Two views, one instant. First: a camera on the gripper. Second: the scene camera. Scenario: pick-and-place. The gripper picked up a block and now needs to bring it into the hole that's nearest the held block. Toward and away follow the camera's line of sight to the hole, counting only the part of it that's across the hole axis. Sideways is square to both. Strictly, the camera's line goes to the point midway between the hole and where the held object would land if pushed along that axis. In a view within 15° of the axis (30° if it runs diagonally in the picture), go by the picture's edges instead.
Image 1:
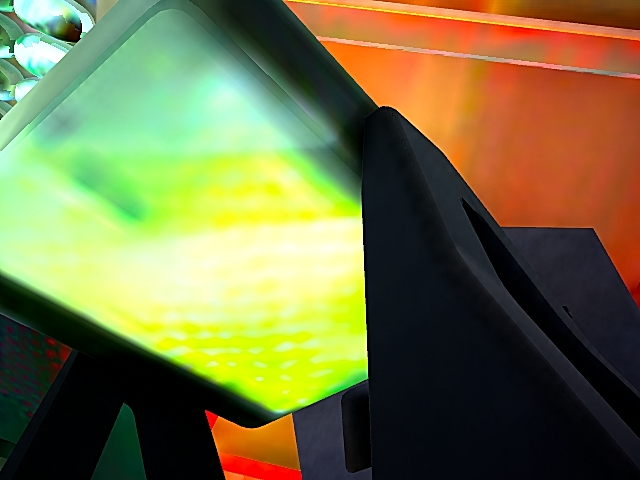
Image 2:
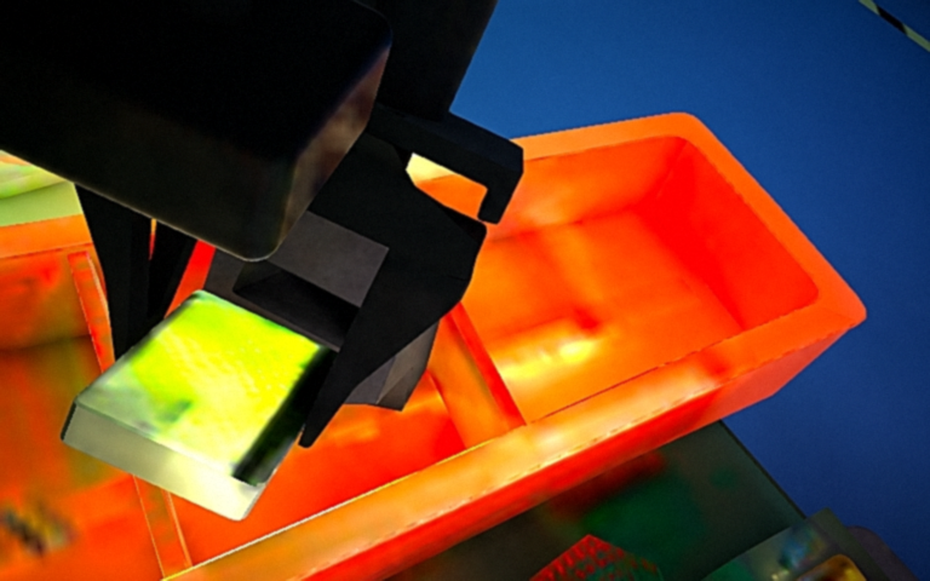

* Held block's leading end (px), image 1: [367, 338]
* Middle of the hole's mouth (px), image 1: [453, 391]
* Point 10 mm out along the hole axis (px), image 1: [437, 378]
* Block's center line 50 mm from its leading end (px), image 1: [137, 170]
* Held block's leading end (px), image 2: [263, 338]
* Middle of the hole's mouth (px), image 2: [303, 304]
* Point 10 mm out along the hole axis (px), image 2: [290, 310]
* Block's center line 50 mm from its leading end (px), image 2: [184, 429]
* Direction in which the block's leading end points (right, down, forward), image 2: [0.18, -0.44, 0.88]
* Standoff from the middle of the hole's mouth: 34.5 mm
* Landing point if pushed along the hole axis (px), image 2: [309, 312]
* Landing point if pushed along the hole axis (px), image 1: [436, 390]
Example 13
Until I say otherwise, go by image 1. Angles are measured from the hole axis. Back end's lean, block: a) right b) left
b
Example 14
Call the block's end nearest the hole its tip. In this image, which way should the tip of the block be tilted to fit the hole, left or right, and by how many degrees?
Left, 10 degrees
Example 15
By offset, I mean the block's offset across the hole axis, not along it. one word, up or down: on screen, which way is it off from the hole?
up
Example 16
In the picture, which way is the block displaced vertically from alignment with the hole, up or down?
Up
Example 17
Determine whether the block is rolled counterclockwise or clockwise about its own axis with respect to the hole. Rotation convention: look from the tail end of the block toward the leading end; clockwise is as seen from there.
Clockwise
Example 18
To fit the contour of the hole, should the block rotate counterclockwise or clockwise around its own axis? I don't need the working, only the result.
Counterclockwise
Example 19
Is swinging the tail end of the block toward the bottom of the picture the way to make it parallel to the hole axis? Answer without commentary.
Yes
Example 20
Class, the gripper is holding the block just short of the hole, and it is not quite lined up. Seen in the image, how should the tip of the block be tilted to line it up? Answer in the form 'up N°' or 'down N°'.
up 9°
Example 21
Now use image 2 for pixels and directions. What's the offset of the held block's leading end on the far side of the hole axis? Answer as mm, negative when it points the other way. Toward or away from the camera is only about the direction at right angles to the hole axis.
-0.8
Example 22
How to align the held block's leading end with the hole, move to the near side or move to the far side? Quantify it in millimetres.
Far side, 0.8 mm
